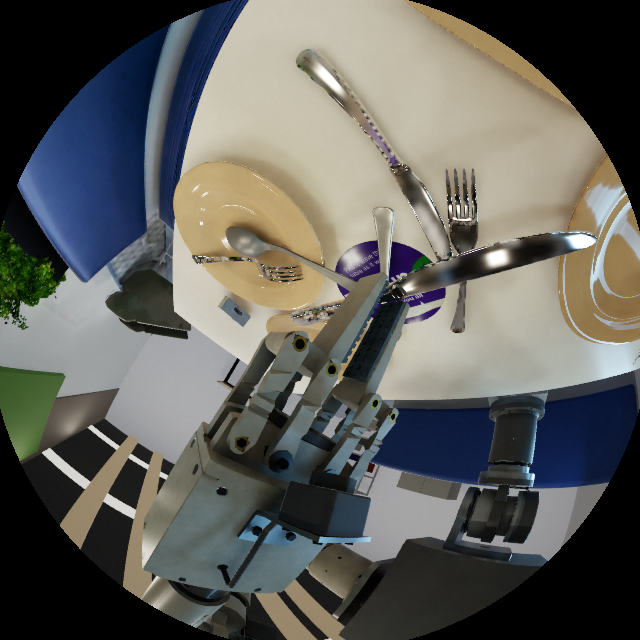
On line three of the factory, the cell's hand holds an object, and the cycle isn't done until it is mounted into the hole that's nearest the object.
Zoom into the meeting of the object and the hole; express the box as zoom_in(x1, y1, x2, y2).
zoom_in(200, 240, 350, 390)
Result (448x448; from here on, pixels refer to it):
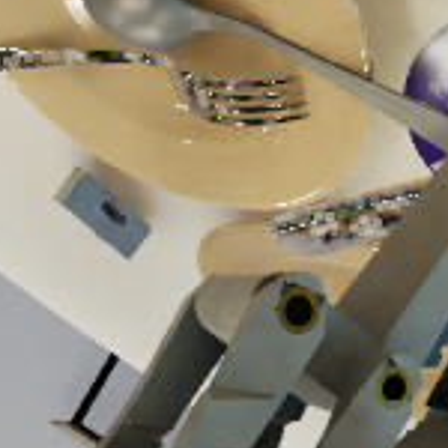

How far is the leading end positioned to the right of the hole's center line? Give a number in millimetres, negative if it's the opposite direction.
-0.6

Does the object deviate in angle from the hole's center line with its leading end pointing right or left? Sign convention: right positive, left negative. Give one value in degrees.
-6

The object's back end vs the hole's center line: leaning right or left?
right

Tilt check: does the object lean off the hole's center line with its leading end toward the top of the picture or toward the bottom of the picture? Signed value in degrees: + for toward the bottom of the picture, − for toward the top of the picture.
+16

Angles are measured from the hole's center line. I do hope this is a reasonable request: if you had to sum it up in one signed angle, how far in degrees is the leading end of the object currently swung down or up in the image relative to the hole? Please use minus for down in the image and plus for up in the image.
-16°

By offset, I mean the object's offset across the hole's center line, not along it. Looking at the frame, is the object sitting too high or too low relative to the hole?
Too high

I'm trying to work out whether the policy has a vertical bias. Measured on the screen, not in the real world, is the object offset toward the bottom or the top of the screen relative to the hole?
Top
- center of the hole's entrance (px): (114, 214)
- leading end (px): (283, 241)
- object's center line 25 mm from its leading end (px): (330, 227)
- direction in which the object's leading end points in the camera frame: [-0.61, 0.16, 0.77]
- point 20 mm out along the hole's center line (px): (121, 217)
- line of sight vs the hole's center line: 14 deg

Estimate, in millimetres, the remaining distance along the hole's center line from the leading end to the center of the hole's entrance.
Can't tell exactly when looking along the axis: about 199 to 243 mm. A side view would help.
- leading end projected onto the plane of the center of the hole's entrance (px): (112, 195)
